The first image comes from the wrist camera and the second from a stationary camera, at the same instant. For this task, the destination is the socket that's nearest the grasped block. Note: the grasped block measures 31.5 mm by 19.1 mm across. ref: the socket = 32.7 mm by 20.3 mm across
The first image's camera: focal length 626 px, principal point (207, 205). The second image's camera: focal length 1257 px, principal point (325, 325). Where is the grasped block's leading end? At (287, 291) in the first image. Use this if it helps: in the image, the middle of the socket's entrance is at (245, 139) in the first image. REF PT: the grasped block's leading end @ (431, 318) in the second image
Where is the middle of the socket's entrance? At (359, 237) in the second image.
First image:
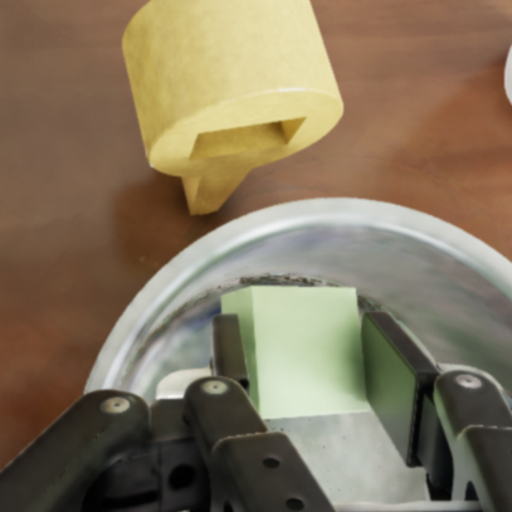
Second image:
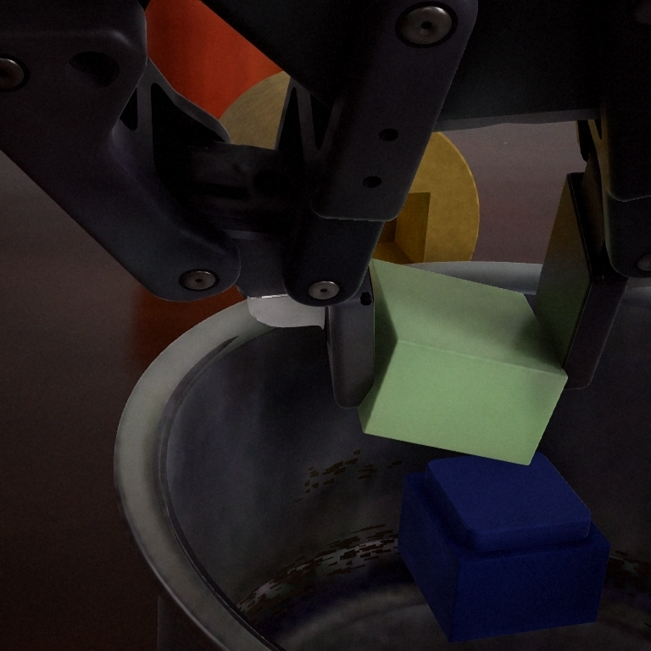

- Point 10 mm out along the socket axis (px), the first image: (254, 170)
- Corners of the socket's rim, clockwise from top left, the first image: (198, 133), (307, 116), (287, 144), (187, 160)
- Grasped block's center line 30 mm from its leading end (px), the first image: (296, 407)
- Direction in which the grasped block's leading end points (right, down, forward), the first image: [-0.04, -0.96, 0.27]
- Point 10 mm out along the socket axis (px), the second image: (373, 254)
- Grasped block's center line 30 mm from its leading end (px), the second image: (463, 400)
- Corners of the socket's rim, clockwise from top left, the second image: (292, 199), (430, 192), (422, 273), (287, 283)
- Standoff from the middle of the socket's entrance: 46.6 mm
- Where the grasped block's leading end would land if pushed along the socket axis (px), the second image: (356, 227)
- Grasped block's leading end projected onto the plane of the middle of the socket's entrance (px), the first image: (244, 136)

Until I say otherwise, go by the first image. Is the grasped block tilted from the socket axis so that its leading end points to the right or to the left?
Right

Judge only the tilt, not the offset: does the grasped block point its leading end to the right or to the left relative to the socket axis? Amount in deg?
Right, 11°

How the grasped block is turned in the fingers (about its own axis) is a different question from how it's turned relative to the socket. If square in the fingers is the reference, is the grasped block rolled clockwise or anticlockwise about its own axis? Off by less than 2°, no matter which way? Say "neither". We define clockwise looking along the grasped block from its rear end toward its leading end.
Clockwise

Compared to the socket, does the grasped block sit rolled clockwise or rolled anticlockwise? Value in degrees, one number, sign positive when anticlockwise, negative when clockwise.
-13

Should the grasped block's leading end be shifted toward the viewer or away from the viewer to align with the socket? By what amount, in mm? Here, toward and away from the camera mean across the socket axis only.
Away, 2.7 mm

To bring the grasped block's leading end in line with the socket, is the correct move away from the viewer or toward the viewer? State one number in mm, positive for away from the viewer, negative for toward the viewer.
+2.7
